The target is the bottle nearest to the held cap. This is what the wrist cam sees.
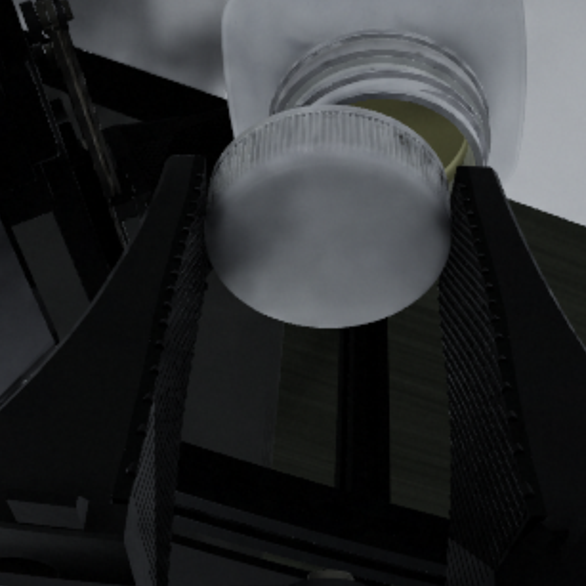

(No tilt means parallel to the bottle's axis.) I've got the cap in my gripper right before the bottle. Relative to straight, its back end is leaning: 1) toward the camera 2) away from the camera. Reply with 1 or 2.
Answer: 2
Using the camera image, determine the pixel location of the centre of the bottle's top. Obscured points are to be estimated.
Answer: (381,181)
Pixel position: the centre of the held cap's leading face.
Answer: (328,201)
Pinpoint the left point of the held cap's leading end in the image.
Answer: (209,203)
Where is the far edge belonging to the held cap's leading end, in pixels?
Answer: (331,285)
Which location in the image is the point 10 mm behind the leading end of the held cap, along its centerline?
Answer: (328,243)
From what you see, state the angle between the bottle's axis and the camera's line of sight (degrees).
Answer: 37°
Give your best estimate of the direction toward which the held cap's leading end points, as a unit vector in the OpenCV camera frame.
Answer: [0.11, -0.60, 0.79]
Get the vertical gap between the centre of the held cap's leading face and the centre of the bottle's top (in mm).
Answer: 5 mm
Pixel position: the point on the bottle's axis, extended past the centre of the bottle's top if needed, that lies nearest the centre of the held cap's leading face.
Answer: (382,201)
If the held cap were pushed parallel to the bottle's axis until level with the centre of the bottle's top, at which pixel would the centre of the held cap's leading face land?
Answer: (329,181)
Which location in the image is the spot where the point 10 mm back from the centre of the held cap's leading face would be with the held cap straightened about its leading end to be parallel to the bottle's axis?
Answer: (327,240)
